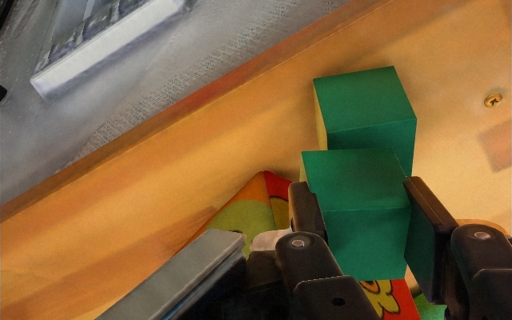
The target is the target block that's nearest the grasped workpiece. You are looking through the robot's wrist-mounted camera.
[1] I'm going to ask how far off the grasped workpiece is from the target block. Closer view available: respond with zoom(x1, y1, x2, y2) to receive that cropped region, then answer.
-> zoom(180, 40, 460, 320)
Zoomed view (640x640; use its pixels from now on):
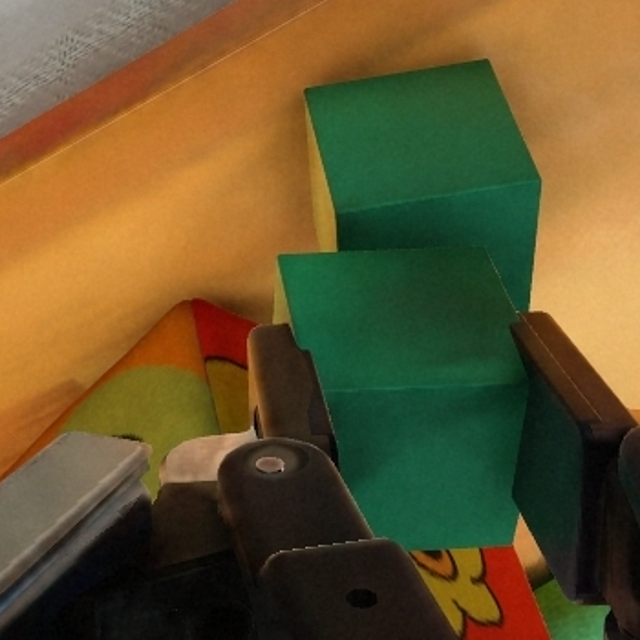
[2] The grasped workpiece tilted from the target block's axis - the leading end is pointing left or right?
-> Left
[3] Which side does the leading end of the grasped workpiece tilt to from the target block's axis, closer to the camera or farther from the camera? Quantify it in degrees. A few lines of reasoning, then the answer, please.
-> Leading end at (372, 331)
20 mm back along its center line: (401, 425)
If it were straight, that would be at (401, 442)
The difference has a component of 14.4 px closer to the camera
At about 4.47 px/mm, that's 14.4 / 4.47 = 3.2 mm
Its back end leans asin(3.2 / 20) = 9° that way, so its leading end points farther from the camera
So: Farther, 9 degrees
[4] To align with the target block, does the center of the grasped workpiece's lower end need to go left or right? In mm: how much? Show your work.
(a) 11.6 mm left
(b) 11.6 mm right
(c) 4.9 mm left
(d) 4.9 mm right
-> Leading end at (372, 331), target block at (437, 268)
Gap along the axis ≈ 8.3 mm
Pushed straight on, it lands at (361, 290)
Its miss has a component of 79.4 px left
Scale that way ≈ 6.83 px/mm
Offset = 79.4 / 6.83 = 11.6 mm
So: b
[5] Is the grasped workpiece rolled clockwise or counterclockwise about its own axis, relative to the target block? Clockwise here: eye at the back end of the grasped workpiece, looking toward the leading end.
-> Clockwise
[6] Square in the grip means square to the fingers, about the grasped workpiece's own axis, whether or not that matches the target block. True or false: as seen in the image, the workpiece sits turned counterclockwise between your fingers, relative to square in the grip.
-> False
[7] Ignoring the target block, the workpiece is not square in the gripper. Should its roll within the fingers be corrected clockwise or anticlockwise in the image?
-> Anticlockwise
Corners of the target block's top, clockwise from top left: (334, 212), (544, 178), (530, 319), (342, 348)
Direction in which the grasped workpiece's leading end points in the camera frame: [-0.07, -0.58, 0.81]
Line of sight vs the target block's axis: 48 degrees
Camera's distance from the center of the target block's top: 19.1 cm
